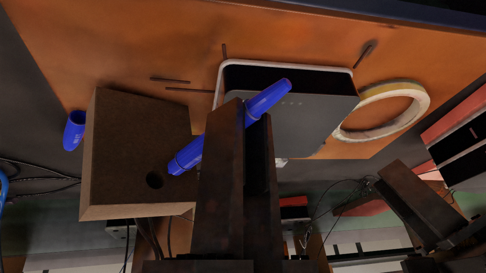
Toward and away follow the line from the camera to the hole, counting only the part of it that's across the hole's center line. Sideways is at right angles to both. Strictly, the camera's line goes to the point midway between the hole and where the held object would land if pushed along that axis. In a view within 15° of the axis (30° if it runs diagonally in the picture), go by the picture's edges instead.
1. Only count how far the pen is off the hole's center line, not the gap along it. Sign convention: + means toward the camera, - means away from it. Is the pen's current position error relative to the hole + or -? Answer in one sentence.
The error is -.
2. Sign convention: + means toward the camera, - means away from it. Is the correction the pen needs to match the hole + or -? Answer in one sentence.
The correction is +.
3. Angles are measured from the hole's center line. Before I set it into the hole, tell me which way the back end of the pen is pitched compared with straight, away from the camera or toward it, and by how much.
Away from the camera by 7°
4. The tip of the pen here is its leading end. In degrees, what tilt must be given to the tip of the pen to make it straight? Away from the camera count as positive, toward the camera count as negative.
+7°
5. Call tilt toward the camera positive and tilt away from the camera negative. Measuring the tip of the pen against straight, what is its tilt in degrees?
+7°
